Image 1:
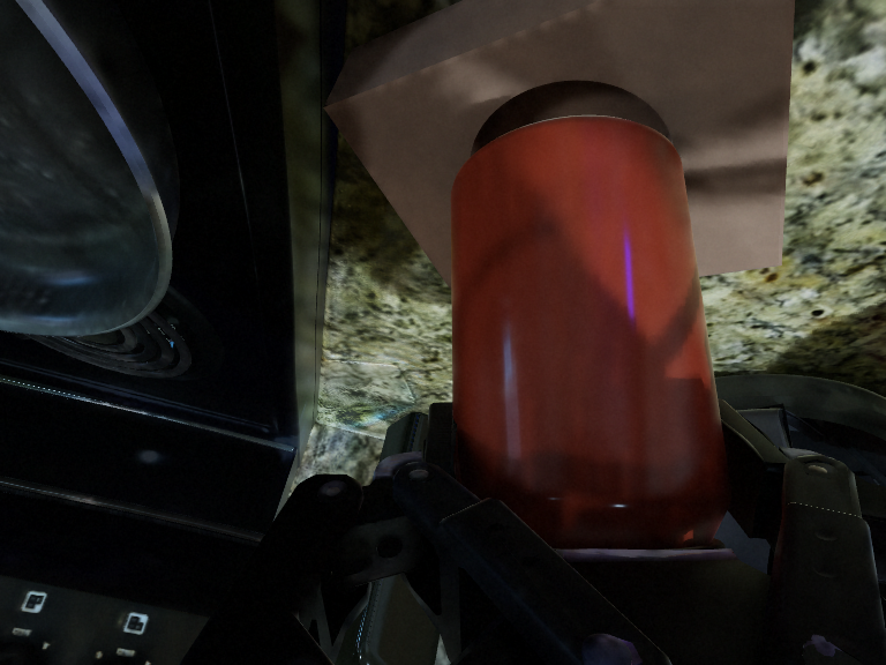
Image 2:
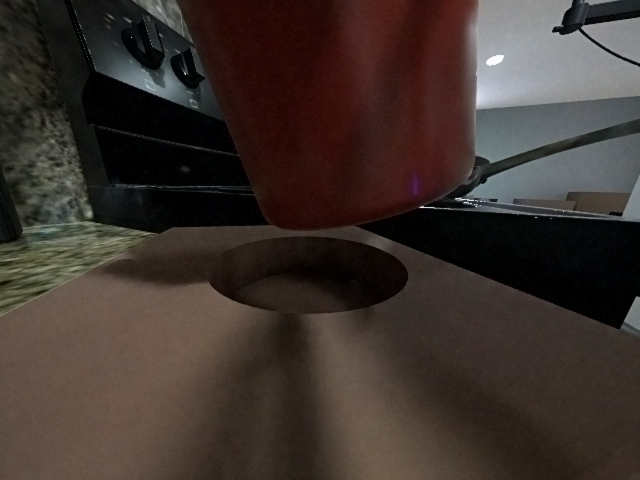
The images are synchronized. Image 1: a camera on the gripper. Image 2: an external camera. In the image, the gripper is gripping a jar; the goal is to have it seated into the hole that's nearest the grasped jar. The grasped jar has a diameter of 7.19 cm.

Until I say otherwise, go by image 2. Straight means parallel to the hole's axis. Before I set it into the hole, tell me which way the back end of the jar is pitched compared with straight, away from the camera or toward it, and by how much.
Toward the camera by 9°
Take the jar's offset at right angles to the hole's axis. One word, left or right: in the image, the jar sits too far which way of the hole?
right
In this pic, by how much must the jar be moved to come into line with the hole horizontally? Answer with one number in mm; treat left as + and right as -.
+17 mm
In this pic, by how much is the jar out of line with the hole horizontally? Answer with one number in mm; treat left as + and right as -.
-17 mm
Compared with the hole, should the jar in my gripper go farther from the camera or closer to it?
It should go closer to the camera.
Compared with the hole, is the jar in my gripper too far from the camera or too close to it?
It's too far from the camera.
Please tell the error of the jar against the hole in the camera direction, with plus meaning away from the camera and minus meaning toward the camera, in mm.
+3 mm
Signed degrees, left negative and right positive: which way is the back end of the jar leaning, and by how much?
-17°
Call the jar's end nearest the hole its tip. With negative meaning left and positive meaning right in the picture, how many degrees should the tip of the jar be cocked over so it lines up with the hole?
-17°
